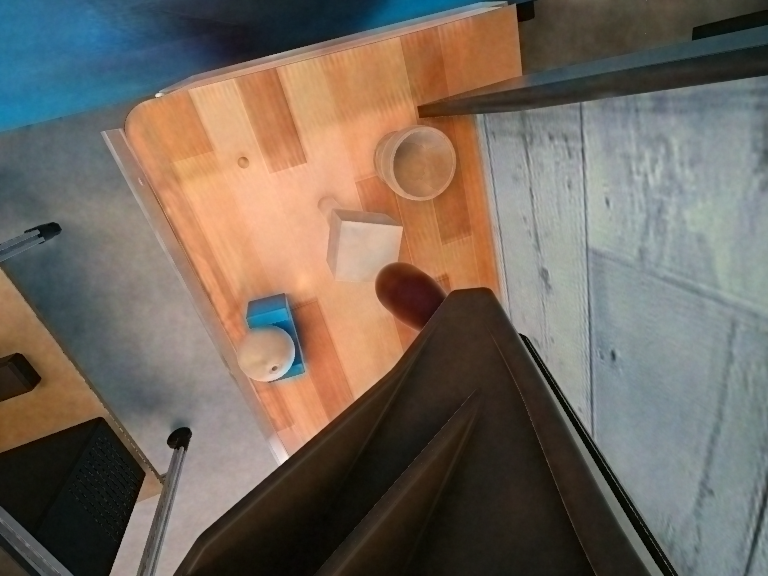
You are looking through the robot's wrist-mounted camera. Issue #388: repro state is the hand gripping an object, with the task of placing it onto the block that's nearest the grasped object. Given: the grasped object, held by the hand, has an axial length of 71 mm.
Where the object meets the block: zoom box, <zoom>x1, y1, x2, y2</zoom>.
<zoom>300, 190, 480, 370</zoom>
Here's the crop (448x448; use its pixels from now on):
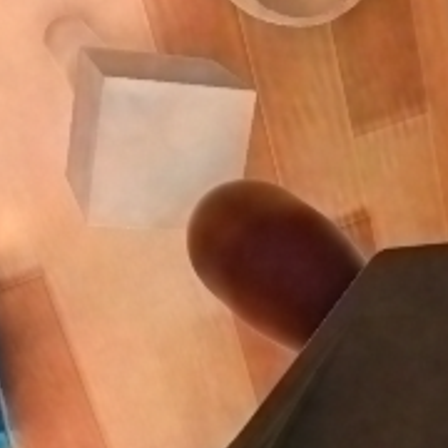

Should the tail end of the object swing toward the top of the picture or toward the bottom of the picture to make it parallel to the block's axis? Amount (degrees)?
Down, 3°

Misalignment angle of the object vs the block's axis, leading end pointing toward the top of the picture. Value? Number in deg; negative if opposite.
-3

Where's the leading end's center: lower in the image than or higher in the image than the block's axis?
Lower

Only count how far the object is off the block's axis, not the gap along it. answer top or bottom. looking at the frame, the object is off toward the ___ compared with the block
bottom

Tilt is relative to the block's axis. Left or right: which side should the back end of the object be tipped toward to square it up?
Left

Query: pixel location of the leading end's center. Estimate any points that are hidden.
(233, 228)

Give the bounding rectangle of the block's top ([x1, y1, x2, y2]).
[85, 74, 259, 234]

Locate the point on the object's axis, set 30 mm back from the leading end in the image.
(316, 296)

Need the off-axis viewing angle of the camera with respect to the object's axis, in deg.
27°

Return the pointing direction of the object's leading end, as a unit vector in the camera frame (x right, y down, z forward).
[-0.33, -0.30, 0.90]

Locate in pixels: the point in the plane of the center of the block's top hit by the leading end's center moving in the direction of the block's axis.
(185, 169)

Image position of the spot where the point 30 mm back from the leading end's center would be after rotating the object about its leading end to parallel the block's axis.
(301, 310)
